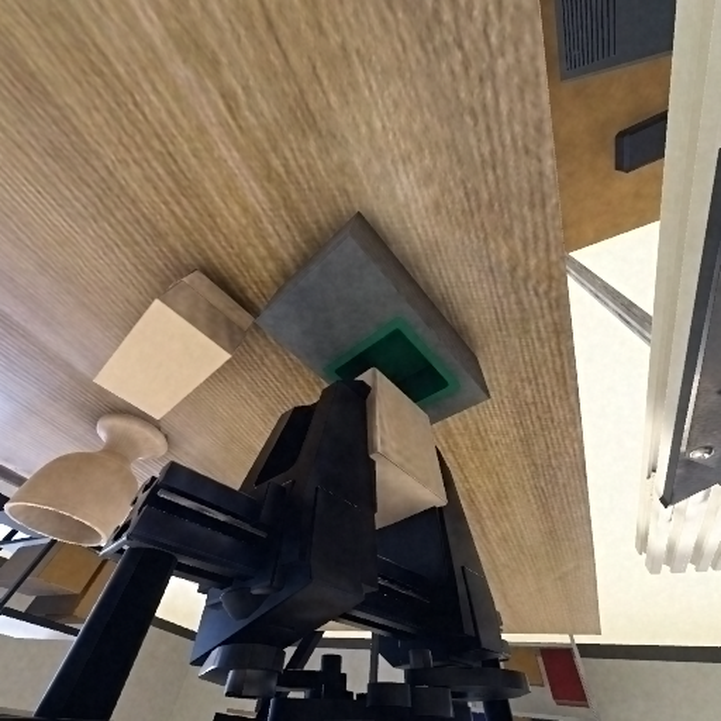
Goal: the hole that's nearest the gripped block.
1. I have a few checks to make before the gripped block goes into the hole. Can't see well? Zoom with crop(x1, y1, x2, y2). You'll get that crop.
crop(250, 230, 550, 530)
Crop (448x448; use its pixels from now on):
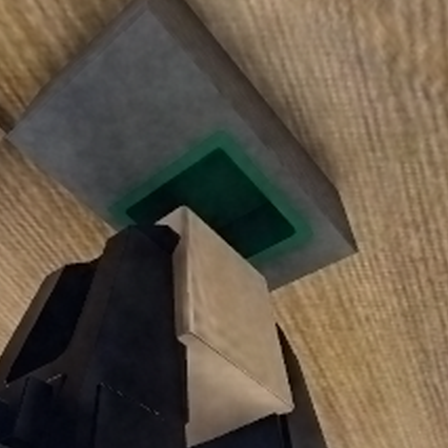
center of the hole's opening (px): (210, 221)
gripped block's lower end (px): (177, 274)
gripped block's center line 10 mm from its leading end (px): (177, 309)
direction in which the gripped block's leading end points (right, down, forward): [0.01, -0.61, 0.79]
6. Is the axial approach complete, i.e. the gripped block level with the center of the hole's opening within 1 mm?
no
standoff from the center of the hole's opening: 15 mm
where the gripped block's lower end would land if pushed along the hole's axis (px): (182, 230)
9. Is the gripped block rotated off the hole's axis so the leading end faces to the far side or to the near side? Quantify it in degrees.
0°
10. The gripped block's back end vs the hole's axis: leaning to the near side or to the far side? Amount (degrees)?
0°
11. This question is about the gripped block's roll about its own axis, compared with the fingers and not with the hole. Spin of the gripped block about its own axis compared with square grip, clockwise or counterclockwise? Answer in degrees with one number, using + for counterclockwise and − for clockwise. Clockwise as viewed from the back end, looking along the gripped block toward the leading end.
-1
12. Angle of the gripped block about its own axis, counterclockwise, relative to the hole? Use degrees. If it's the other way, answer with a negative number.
0
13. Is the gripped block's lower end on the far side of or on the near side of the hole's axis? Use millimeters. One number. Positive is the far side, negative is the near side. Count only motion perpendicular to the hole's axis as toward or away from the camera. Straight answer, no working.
4
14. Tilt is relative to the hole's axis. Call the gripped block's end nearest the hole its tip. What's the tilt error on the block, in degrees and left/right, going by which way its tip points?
5° left
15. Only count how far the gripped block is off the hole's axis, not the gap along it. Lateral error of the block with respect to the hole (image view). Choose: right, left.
Left
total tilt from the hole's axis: 5°
